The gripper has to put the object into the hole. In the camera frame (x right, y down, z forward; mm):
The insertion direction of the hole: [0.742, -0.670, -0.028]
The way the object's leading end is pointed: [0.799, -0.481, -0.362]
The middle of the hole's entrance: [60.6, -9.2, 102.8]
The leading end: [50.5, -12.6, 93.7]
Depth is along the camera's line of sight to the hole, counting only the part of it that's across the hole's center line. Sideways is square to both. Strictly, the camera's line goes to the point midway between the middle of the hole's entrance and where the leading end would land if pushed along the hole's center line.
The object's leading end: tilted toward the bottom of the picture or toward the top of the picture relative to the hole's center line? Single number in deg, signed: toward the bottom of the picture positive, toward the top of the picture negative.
15
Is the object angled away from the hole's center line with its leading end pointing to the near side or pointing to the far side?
near side
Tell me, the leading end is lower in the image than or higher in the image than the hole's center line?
higher
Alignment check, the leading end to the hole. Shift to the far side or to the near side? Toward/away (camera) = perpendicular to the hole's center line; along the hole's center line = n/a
far side
